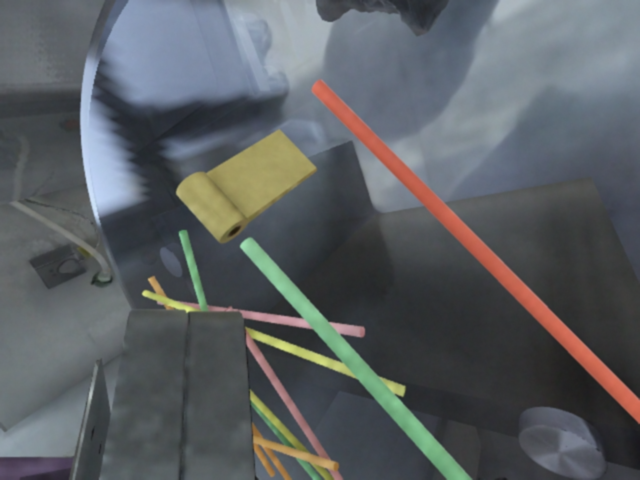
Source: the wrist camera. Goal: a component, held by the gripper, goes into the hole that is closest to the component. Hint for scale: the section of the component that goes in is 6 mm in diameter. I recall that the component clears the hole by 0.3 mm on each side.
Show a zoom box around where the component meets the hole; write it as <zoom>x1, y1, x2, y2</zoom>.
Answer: <zoom>200, 200, 300, 300</zoom>
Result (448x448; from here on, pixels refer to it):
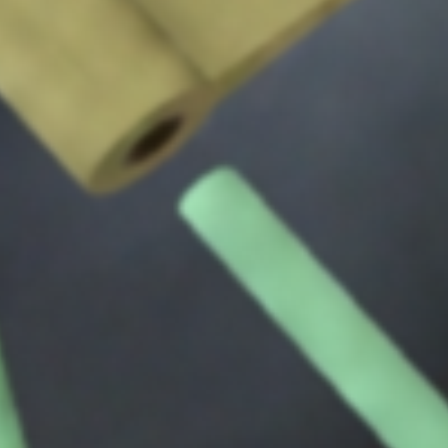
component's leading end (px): (206, 190)
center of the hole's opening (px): (154, 140)
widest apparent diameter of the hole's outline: 71 px
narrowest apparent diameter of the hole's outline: 20 px
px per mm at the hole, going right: 10.8
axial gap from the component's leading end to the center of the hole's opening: 0.0083 m
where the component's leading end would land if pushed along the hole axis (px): (146, 124)
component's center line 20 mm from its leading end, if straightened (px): (354, 355)
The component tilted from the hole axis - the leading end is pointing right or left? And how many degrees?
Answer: 0 degrees
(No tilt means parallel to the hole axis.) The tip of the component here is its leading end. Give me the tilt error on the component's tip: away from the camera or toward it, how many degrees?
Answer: Away from the camera, 8°
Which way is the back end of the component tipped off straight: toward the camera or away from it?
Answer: The back end is tipped toward the camera.
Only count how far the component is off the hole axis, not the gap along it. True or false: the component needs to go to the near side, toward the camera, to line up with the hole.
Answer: False
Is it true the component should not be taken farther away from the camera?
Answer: No
